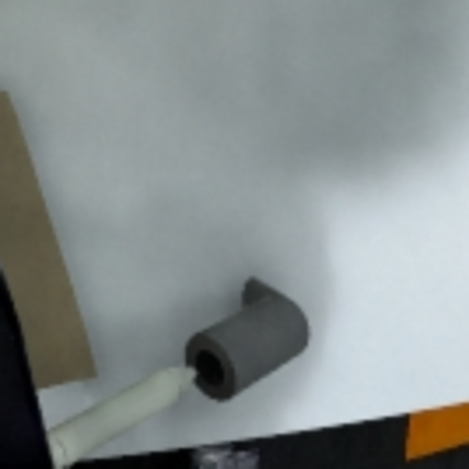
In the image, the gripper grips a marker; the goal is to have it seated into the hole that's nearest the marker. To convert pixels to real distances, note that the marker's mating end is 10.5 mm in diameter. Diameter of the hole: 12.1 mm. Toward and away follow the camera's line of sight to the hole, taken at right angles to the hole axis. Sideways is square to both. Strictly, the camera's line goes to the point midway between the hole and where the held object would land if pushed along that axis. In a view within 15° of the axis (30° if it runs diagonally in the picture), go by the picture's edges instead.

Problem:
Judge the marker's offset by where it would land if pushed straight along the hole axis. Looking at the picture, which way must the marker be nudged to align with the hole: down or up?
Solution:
Down
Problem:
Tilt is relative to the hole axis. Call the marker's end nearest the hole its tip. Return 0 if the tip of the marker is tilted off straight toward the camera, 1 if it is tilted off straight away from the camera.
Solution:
1
